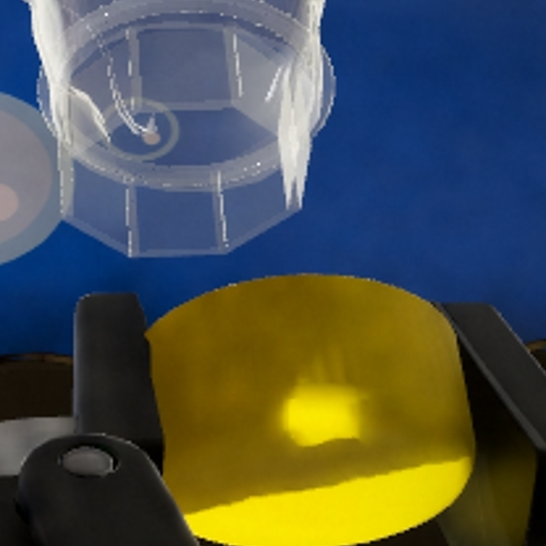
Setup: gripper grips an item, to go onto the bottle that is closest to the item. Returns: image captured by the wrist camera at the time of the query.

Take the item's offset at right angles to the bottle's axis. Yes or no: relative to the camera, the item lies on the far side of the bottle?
Yes
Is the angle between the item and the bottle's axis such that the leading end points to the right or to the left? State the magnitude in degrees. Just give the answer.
0.2° right
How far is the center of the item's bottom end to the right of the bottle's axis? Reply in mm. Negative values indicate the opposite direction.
10.0
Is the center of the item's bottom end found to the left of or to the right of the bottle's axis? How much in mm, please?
10.0 mm right
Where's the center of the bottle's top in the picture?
(182, 184)
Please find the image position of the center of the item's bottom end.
(291, 361)
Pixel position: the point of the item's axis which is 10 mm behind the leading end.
(300, 441)
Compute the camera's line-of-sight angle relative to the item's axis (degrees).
58.9
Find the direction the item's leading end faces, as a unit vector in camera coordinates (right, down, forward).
[0.00, -0.85, 0.53]
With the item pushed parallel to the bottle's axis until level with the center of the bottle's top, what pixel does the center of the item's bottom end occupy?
(271, 197)
